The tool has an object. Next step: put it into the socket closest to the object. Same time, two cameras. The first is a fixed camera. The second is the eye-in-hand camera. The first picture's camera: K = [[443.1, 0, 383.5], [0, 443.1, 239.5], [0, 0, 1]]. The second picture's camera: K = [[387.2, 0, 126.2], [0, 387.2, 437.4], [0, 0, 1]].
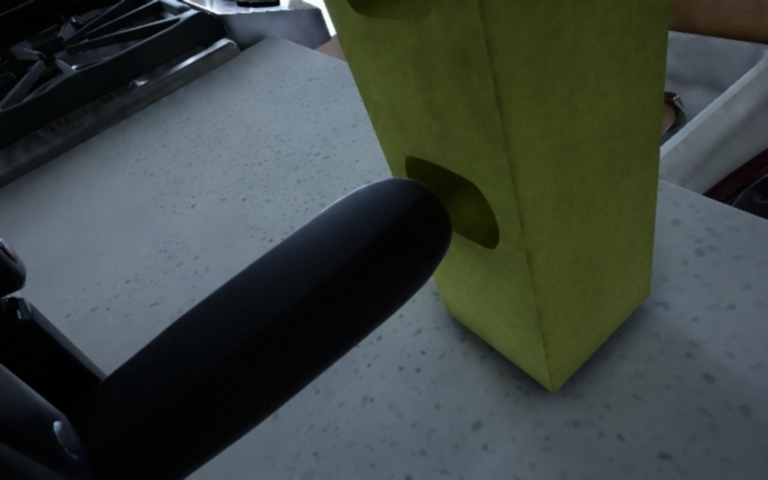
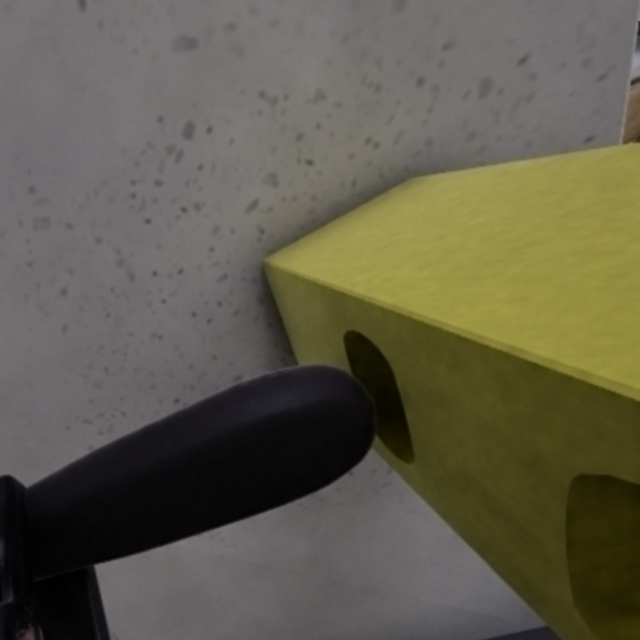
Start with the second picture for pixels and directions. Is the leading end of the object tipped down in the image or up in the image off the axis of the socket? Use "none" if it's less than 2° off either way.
none

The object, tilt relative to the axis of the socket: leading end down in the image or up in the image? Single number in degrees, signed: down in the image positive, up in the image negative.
1

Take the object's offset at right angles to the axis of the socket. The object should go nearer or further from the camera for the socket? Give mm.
Further, 3 mm.
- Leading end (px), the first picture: (436,197)
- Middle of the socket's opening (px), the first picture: (448,201)
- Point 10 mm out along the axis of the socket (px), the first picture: (417,226)
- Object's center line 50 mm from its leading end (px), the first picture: (262,334)
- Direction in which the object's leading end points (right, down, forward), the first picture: [0.76, -0.60, 0.24]
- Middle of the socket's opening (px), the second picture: (377,397)
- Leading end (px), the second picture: (371,399)
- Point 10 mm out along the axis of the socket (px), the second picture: (329,417)
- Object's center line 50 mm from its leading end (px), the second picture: (157,484)
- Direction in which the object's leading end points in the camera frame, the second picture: [0.88, -0.39, -0.29]
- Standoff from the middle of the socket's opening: 2 mm
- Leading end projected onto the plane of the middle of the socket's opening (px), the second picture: (380,395)
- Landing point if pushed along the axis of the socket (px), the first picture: (442,193)
